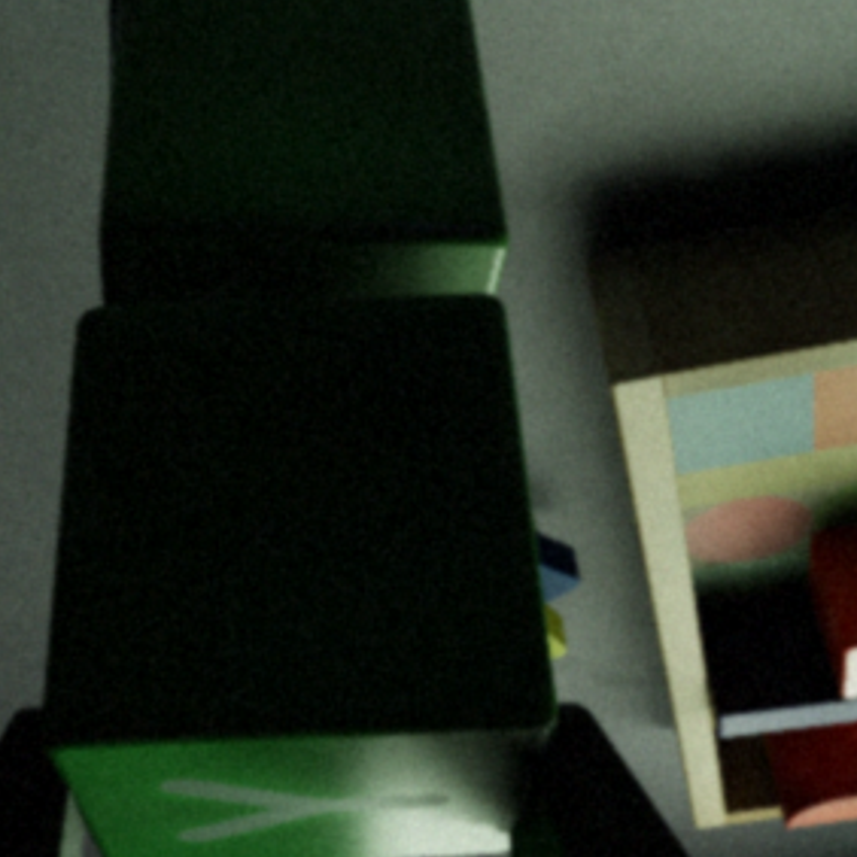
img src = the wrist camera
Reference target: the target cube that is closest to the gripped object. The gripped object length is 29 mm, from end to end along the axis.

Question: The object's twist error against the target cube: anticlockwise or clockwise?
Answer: The twist error is anticlockwise.

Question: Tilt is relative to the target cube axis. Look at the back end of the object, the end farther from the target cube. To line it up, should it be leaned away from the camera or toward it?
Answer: Toward it

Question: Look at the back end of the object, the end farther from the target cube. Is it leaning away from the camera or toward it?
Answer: Away

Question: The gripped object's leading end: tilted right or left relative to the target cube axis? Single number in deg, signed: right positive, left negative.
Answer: 0.5

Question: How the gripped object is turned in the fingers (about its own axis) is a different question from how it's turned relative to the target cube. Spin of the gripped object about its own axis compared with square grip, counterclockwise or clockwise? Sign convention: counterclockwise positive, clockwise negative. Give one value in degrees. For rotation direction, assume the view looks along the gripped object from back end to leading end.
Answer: 5.1

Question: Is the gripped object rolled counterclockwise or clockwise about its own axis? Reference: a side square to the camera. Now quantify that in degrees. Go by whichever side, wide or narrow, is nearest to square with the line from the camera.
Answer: Counterclockwise, 1.0 degrees
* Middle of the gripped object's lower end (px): (297, 402)
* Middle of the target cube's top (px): (296, 357)
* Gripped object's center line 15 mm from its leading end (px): (302, 592)
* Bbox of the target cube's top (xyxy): [94, 228, 517, 460]
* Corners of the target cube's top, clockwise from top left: (94, 228), (517, 236), (458, 460), (110, 460)
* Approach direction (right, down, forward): [-0.06, -0.74, 0.67]
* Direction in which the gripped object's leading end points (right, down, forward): [-0.05, -0.79, 0.61]
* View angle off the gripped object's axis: 60.0 degrees
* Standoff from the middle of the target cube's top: 3.9 mm
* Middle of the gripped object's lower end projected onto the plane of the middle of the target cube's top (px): (296, 360)
